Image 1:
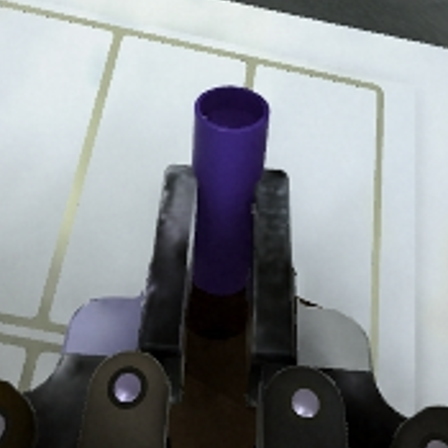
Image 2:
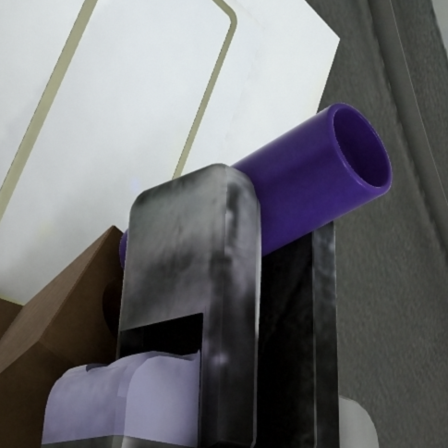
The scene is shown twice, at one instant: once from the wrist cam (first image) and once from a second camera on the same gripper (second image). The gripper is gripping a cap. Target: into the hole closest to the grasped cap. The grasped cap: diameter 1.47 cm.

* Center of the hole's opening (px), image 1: (217, 309)
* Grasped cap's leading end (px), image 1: (220, 267)
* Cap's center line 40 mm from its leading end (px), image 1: (231, 124)
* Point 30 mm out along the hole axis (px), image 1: (216, 191)
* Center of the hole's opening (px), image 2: (142, 317)
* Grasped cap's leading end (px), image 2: (152, 263)
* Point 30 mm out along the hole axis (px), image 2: (265, 220)
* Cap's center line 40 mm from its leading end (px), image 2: (338, 159)
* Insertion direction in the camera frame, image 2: [-0.65, 0.58, 0.50]
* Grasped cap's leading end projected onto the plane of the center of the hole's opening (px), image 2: (139, 274)
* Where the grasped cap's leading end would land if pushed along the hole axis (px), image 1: (220, 281)
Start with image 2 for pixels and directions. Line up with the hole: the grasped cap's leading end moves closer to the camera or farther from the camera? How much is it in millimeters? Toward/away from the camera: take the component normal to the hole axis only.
Closer, 5.7 mm
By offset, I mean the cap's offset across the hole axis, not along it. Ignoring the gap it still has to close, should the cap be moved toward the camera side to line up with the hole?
Yes
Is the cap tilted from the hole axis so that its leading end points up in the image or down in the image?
Up
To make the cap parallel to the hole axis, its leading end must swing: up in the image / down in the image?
Down
